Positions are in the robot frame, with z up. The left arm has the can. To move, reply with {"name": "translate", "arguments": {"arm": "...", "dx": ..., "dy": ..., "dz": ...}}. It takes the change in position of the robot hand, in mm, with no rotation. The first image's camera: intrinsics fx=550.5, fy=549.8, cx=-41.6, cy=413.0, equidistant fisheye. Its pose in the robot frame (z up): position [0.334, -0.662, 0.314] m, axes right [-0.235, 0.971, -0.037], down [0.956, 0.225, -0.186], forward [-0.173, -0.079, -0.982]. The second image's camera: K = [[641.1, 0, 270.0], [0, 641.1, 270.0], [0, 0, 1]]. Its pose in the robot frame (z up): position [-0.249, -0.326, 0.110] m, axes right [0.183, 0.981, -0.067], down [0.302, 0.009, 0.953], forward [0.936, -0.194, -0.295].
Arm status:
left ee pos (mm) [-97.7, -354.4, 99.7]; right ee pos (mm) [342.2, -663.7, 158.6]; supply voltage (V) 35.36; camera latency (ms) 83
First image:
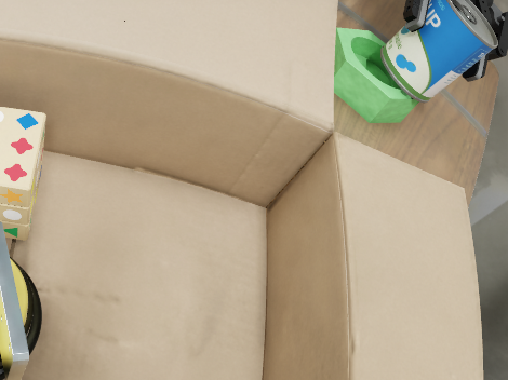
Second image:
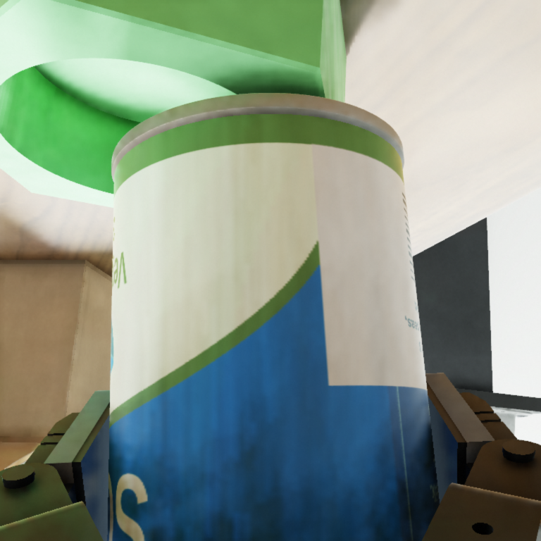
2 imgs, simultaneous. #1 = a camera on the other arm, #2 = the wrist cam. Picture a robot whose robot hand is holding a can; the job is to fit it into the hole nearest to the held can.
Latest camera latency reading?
83 ms
